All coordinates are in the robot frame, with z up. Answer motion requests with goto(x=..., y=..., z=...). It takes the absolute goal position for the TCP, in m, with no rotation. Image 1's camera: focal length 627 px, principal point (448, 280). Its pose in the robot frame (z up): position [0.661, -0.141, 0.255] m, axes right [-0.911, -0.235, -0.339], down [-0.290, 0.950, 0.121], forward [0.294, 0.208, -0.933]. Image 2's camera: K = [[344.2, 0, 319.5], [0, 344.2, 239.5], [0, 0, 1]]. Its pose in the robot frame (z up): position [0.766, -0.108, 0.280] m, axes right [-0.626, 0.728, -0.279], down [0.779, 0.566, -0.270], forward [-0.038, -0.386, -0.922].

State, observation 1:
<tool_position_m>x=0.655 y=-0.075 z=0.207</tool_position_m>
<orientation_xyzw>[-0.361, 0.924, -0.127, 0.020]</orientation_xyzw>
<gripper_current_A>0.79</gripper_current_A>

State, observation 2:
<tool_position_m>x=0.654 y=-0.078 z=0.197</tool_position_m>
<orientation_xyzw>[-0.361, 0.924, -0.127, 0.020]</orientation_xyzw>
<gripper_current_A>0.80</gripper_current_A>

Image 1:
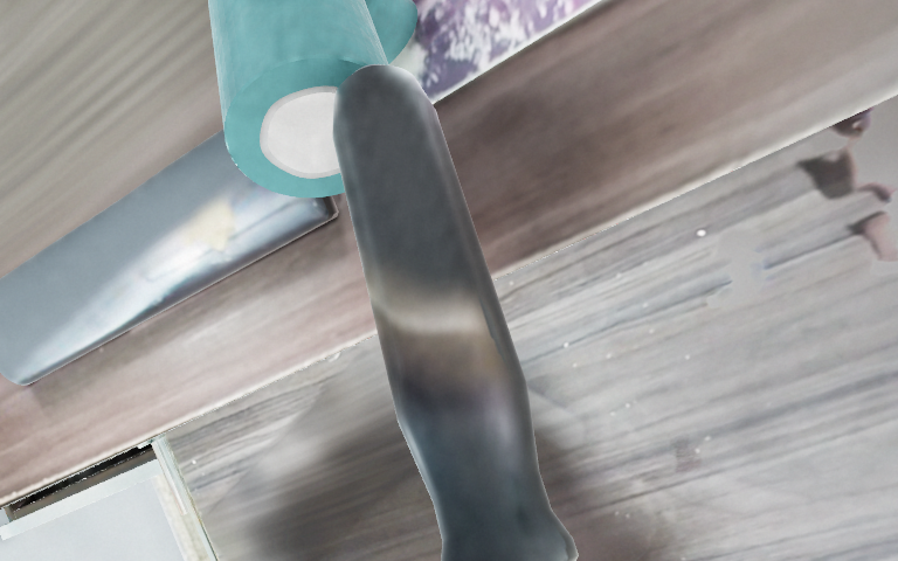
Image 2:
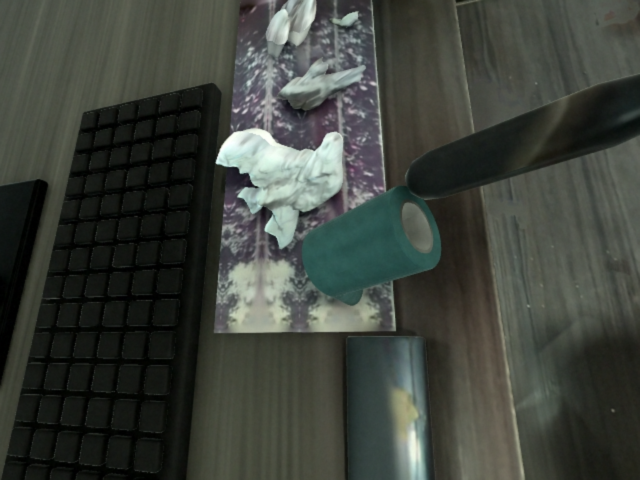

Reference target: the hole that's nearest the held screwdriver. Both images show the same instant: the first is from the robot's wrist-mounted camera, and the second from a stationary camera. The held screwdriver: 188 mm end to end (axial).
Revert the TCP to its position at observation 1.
goto(x=0.655, y=-0.075, z=0.207)
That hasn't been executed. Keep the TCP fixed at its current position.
goto(x=0.654, y=-0.078, z=0.197)
